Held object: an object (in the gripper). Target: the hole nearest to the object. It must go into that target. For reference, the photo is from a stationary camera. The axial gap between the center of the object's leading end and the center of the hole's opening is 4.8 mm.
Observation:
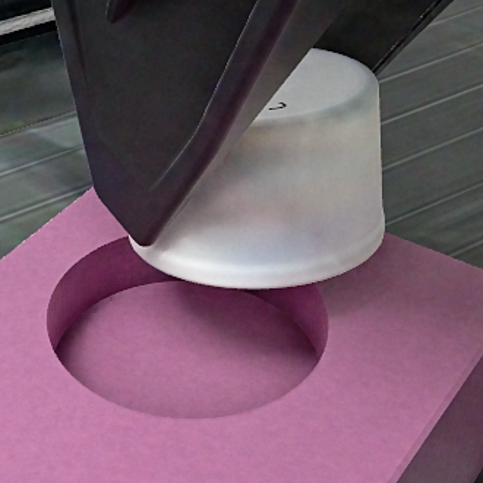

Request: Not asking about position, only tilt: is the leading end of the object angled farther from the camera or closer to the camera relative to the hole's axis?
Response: Closer

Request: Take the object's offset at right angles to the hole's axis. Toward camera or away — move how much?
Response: 16 mm toward the camera.

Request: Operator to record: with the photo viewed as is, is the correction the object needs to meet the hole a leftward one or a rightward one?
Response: Leftward

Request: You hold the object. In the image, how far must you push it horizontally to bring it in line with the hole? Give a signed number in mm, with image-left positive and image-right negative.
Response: +10 mm
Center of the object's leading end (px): (254, 228)
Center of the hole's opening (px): (186, 314)
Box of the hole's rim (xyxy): [46, 228, 328, 418]
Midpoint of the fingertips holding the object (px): (197, 172)
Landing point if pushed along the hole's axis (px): (253, 252)
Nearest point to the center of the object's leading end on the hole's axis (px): (186, 290)
